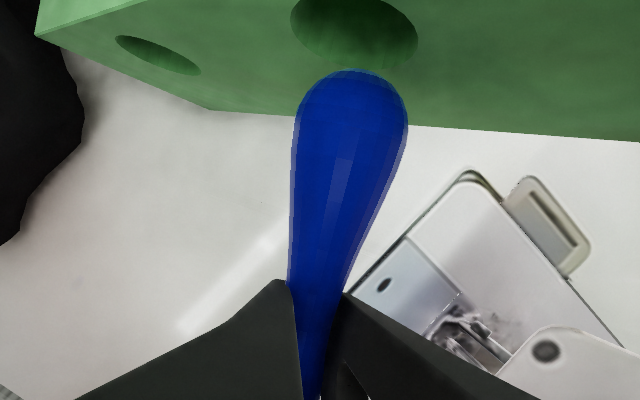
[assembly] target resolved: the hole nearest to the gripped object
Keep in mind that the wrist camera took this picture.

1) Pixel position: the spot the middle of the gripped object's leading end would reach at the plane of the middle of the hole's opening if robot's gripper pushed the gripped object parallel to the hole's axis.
(370, 42)
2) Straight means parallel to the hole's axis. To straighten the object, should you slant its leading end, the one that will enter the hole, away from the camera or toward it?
away
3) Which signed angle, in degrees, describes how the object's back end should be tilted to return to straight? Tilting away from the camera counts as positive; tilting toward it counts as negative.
-6°
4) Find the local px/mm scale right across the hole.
5.4
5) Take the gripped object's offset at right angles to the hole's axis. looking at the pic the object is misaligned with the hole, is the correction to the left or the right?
to the left
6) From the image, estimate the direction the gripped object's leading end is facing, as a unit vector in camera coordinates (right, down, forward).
[0.22, -0.97, -0.14]
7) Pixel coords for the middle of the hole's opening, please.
(352, 38)
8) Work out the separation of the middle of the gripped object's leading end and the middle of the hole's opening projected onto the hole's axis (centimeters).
0.56
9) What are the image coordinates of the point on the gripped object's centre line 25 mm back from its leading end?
(332, 203)
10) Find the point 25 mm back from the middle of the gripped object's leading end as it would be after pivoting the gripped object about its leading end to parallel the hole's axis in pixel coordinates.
(332, 204)
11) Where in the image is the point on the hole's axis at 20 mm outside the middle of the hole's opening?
(327, 145)
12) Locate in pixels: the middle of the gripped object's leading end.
(363, 72)
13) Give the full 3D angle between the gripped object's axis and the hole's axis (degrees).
6
